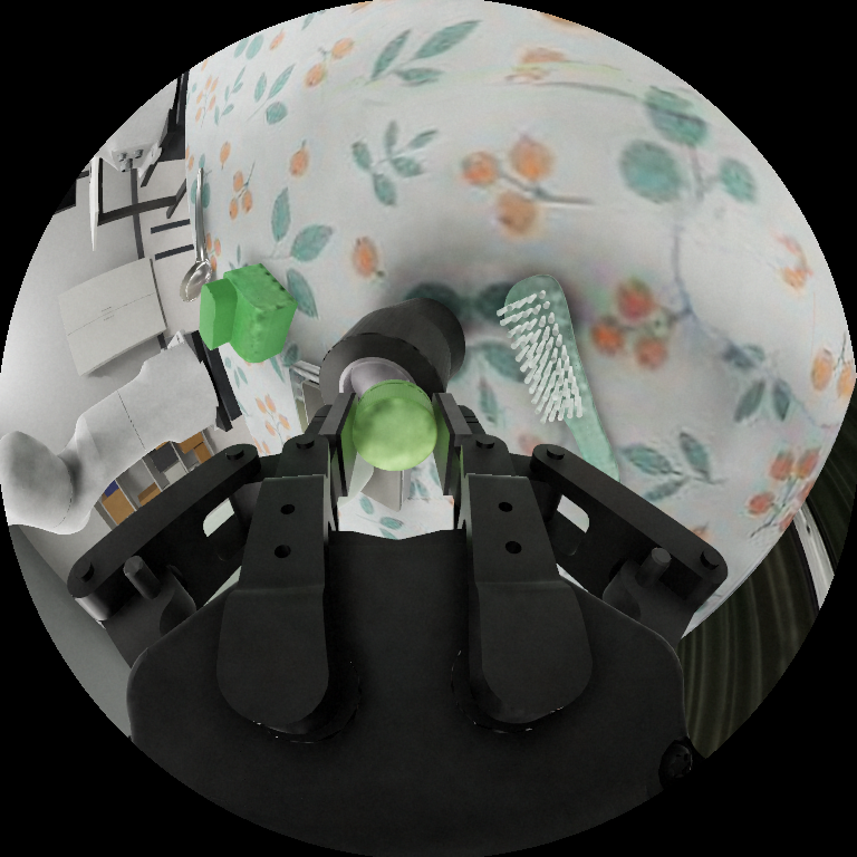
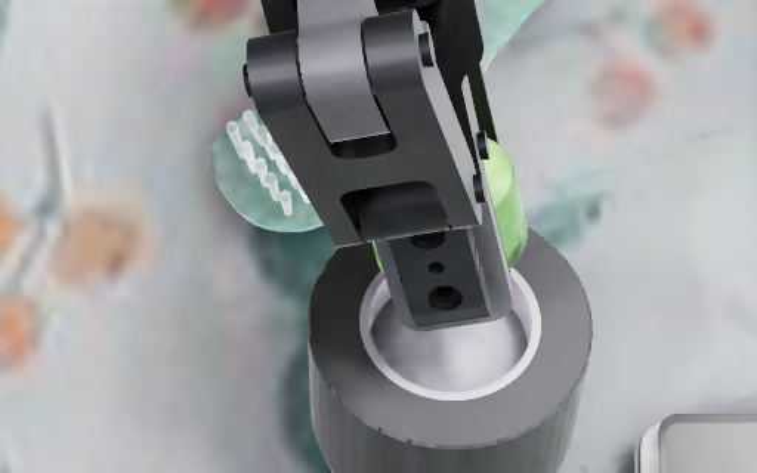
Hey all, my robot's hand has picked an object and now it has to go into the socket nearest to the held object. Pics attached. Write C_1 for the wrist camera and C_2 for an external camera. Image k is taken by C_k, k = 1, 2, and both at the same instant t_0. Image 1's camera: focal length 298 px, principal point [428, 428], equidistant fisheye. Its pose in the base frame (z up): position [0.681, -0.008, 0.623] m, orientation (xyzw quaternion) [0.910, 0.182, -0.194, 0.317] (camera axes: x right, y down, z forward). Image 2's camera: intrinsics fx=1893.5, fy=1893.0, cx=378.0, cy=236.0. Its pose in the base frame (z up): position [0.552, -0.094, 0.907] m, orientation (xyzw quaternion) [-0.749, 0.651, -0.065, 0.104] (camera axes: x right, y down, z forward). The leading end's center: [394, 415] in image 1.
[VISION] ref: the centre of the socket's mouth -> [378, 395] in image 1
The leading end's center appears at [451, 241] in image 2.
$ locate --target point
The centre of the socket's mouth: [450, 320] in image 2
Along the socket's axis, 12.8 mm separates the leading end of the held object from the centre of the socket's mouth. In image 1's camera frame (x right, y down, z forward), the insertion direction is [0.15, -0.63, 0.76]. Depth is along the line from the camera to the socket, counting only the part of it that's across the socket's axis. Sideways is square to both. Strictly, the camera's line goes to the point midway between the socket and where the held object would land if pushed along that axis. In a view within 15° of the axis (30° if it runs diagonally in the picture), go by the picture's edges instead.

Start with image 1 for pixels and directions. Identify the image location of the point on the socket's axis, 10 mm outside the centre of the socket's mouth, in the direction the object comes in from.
[371, 408]
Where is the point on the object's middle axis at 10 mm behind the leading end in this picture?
[394, 428]
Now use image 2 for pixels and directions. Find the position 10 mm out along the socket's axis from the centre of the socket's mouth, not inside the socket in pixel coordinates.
[452, 294]
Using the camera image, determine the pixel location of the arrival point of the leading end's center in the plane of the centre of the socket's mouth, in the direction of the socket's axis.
[448, 276]
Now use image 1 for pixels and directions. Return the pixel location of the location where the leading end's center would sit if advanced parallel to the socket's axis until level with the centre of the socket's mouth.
[401, 397]
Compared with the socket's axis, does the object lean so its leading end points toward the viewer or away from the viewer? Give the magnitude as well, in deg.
Away, 16°
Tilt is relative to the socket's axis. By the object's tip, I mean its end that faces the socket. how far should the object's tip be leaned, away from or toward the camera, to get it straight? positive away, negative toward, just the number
-16°
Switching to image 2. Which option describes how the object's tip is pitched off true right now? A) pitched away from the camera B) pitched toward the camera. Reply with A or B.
B
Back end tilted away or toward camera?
away
